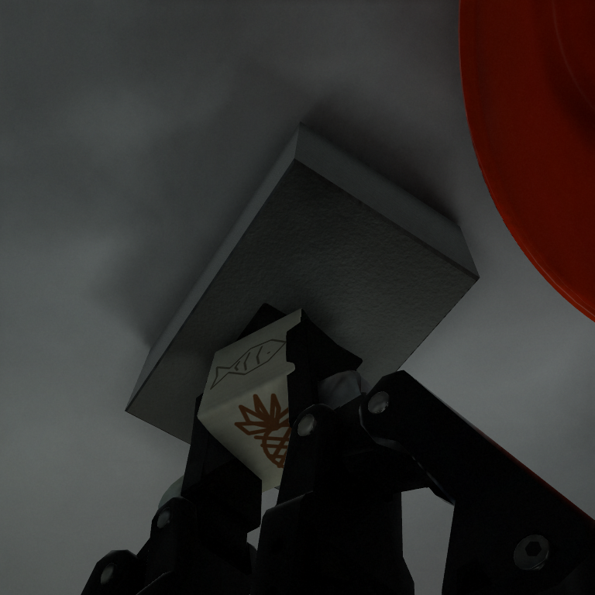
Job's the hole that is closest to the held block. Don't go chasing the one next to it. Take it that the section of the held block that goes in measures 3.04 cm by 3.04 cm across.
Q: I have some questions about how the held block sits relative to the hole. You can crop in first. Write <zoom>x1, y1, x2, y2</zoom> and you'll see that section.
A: <zoom>160, 150, 490, 480</zoom>
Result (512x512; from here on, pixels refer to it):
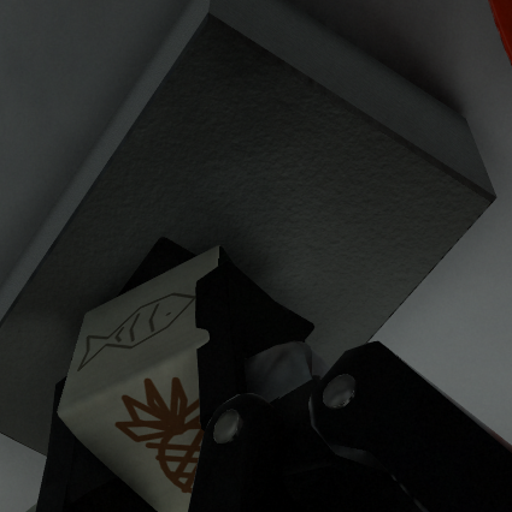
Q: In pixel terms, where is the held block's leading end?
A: (194, 337)
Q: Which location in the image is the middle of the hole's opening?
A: (190, 344)
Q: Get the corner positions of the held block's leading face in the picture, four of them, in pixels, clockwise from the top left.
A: (83, 312), (220, 241), (304, 362), (170, 424)
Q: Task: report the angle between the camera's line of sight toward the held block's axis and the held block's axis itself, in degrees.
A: 34°
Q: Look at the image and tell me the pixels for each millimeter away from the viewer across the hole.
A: 4.3
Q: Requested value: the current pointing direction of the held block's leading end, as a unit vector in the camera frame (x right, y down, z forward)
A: [0.06, -0.47, 0.88]
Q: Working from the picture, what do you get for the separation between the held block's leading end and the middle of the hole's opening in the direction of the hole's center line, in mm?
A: 1 mm
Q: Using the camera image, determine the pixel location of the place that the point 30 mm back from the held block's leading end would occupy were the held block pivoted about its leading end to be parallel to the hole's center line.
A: (183, 441)
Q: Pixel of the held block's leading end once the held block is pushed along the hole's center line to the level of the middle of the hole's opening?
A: (194, 334)
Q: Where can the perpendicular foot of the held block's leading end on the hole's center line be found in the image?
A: (190, 347)
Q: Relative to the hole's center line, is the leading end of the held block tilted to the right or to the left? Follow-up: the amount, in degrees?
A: Right, 1°
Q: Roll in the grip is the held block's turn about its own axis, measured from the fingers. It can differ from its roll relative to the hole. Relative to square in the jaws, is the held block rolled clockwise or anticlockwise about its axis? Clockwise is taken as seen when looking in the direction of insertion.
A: Clockwise
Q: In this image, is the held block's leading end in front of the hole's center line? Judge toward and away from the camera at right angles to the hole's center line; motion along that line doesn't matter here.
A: Yes
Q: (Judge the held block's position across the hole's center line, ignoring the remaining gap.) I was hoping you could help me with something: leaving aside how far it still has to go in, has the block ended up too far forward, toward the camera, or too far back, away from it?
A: forward
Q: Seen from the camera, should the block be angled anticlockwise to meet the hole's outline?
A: Yes
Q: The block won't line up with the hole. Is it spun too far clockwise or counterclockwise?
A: It's spun 25° too far clockwise.
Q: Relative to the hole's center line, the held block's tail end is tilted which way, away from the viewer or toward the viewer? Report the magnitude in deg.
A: Toward, 1°
